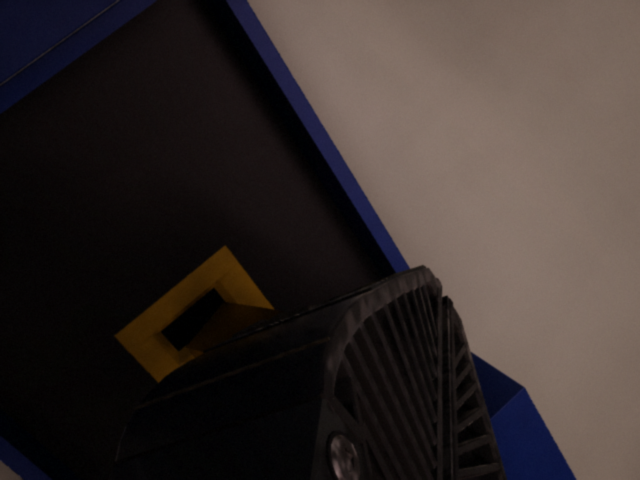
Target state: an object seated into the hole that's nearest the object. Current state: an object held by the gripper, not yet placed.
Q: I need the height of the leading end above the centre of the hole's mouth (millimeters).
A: 3.4 mm
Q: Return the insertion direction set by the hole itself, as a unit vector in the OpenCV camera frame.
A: [-0.44, -0.28, 0.85]
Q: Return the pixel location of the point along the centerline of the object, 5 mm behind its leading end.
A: (227, 335)
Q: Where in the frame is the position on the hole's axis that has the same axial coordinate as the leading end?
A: (204, 329)
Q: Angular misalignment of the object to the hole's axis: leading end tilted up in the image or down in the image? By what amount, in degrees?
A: Down, 13.0°
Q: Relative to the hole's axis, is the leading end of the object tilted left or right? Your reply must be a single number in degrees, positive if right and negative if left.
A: -15.6
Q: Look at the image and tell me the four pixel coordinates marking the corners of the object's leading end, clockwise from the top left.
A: (224, 301), (237, 317), (199, 363), (185, 347)
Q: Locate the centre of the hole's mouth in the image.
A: (198, 322)
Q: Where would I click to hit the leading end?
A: (212, 332)
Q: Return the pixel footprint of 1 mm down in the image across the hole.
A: 4.9
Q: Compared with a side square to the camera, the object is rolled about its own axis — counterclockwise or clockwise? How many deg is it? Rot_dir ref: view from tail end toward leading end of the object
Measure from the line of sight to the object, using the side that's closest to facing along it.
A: Clockwise, 32.9°
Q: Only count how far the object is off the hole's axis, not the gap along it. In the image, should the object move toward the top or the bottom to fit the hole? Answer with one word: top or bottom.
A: top
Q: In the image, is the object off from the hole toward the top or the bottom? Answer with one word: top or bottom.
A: bottom
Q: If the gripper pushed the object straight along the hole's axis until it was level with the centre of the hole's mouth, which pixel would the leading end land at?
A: (206, 325)
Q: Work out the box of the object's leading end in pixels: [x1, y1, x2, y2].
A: [185, 301, 237, 363]
